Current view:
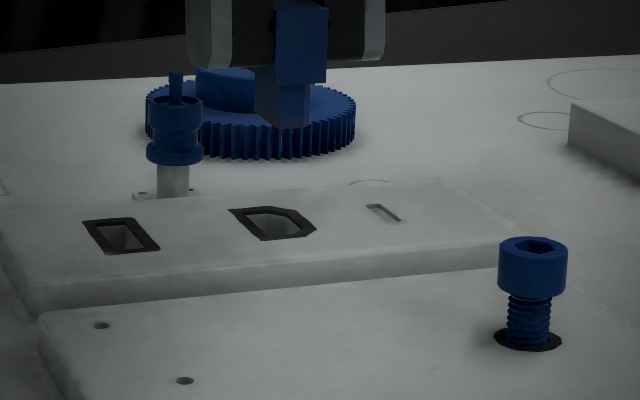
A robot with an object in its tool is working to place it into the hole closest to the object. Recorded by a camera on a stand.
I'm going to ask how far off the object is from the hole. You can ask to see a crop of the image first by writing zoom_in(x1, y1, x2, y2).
zoom_in(100, 0, 490, 390)
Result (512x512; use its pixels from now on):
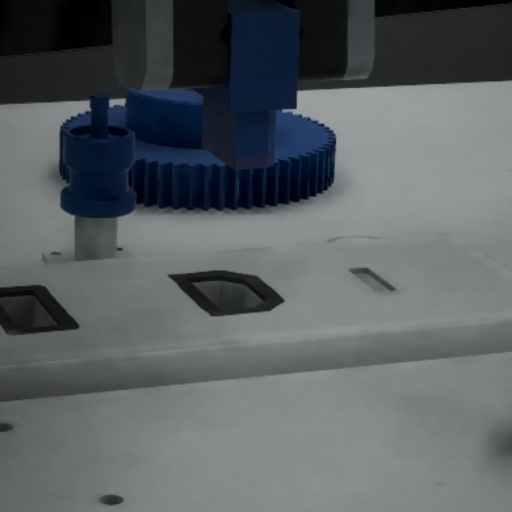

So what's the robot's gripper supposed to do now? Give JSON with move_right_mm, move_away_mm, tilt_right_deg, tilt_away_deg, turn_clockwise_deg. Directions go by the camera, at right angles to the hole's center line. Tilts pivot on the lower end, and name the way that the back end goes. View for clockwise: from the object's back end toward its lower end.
{"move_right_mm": -1.0, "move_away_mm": 3.3, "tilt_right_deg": 0, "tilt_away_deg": -1, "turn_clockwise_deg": 0}

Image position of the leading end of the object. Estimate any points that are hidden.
(239, 156)

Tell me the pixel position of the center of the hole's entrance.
(229, 291)

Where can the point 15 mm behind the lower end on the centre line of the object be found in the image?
(241, 70)

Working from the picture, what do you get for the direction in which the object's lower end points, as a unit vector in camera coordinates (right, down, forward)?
[-0.03, 0.96, 0.29]

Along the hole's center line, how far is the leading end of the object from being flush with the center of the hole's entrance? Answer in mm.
25.4 mm

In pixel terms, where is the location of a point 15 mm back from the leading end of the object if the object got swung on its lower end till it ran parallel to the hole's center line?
(242, 71)

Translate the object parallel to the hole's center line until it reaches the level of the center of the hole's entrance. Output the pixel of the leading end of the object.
(235, 297)
